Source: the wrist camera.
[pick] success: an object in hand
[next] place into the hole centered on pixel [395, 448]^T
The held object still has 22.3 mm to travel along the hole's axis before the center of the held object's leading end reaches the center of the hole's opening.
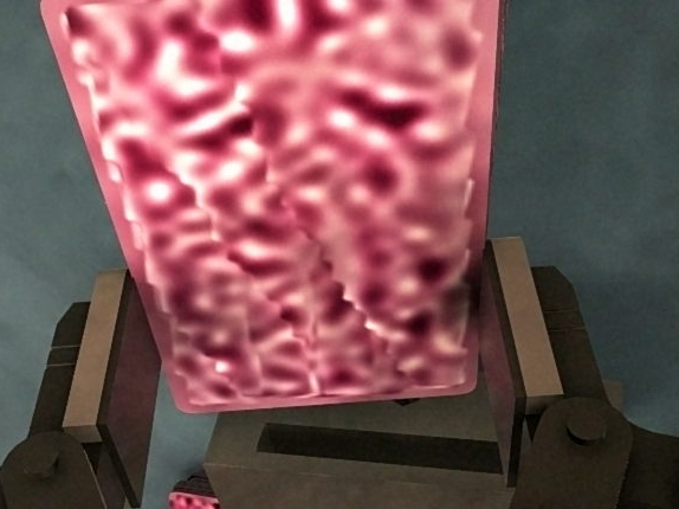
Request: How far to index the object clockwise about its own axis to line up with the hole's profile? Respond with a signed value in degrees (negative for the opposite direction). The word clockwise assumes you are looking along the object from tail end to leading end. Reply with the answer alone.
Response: 12
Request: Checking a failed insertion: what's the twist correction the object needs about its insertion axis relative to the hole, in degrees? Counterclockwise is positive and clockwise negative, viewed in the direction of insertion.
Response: -12°
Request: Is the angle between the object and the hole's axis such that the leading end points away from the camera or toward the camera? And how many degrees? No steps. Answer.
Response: 0°
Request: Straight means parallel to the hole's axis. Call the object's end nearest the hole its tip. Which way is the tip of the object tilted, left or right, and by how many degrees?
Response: Left, 3 degrees
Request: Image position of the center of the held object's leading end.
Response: (324, 393)
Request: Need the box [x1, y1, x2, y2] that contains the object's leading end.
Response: [181, 374, 469, 414]
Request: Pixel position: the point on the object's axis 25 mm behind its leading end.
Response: (314, 307)
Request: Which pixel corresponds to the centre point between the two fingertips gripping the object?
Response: (312, 299)
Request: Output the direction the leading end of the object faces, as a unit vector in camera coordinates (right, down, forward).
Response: [0.10, 0.66, 0.74]
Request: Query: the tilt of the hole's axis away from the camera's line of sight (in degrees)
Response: 34
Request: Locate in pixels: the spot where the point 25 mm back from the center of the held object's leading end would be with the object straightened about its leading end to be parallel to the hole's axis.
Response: (306, 309)
